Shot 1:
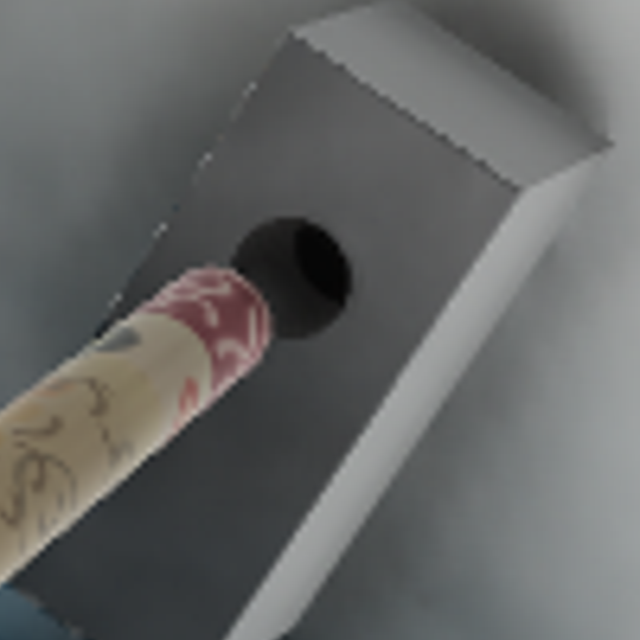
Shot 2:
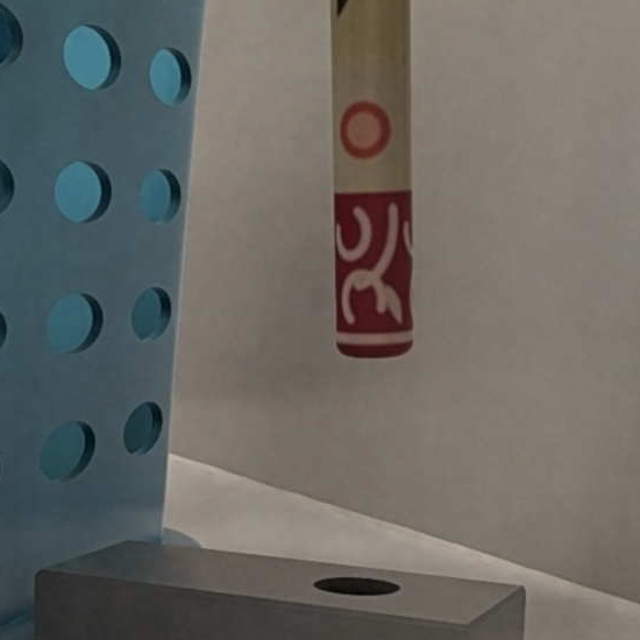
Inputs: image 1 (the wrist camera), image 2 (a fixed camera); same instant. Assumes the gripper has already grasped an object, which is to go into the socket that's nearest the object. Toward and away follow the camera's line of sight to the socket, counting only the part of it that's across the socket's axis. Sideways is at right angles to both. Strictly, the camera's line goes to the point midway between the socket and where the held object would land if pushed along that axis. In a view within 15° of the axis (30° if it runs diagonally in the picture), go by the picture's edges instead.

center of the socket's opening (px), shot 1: [290, 278]
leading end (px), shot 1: [219, 319]
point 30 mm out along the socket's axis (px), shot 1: [159, 342]
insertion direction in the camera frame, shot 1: [0.41, -0.08, 0.91]
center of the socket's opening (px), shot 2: [356, 586]
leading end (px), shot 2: [375, 355]
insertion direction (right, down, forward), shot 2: [-0.02, 0.99, 0.14]
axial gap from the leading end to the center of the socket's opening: 23 mm
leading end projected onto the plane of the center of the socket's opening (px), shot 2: [366, 590]
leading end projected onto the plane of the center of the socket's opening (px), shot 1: [315, 271]
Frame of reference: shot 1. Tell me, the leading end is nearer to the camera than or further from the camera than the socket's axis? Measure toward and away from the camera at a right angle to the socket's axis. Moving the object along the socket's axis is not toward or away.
nearer
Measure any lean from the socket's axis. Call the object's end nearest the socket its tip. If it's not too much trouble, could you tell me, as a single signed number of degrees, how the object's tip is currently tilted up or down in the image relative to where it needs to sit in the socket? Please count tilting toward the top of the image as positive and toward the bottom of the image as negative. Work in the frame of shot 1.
+4°
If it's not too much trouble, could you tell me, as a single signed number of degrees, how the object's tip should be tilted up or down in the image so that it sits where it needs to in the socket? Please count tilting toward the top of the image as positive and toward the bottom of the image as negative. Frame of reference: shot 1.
-4°
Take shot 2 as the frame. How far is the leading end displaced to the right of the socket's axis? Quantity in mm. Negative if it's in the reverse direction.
1
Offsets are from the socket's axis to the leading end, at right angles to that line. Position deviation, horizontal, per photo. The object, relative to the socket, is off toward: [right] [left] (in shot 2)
Right
